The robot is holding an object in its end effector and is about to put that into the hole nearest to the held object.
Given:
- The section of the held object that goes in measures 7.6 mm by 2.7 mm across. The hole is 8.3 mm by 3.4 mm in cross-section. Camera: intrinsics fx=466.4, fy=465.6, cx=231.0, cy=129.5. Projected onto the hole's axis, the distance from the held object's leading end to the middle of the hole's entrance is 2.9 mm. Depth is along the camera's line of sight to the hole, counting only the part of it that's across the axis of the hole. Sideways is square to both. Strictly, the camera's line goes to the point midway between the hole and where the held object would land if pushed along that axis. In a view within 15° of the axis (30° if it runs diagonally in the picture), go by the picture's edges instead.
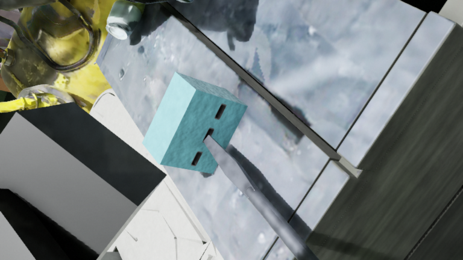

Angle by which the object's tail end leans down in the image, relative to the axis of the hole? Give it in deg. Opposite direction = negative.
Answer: 3.6

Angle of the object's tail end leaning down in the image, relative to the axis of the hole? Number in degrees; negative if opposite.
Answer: 3.6

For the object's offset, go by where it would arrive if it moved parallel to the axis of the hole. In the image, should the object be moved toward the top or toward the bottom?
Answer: Top

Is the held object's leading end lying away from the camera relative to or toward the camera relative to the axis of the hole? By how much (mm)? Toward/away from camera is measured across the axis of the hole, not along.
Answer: Toward, 2.4 mm

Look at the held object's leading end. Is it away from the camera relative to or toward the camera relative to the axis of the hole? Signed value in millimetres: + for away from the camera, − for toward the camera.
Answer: -2.4

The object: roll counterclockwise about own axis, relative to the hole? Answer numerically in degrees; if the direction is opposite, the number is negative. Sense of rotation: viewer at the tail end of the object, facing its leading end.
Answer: -12.5

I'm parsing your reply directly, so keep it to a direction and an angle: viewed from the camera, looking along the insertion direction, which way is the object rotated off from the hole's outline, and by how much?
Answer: clockwise 12.5°
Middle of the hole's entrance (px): (208, 135)
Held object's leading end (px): (206, 138)
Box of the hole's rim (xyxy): [202, 128, 213, 142]
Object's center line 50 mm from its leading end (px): (252, 193)
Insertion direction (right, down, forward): [-0.52, -0.47, 0.71]
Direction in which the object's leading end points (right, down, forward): [-0.48, -0.51, 0.71]
